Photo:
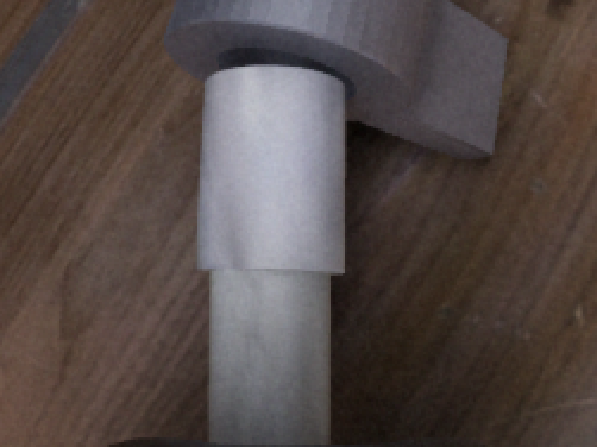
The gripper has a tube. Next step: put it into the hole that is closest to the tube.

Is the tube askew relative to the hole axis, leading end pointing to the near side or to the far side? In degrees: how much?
0 degrees
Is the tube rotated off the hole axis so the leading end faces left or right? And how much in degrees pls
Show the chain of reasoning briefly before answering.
Leading end at [275, 86]
50 mm back along its center line: [270, 298]
If it were straight, that would be at [225, 292]
The difference has a component of 45.1 px right
At about 4.47 px/mm, that's 45.1 / 4.47 = 10.1 mm
Its back end leans asin(10.1 / 50) = 12° that way, so its leading end points left
Final answer: Left, 12 degrees
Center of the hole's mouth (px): [286, 77]
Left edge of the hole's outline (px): [216, 60]
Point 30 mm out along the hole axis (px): [257, 196]
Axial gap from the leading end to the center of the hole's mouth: 3.5 mm
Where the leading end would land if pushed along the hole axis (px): [278, 73]
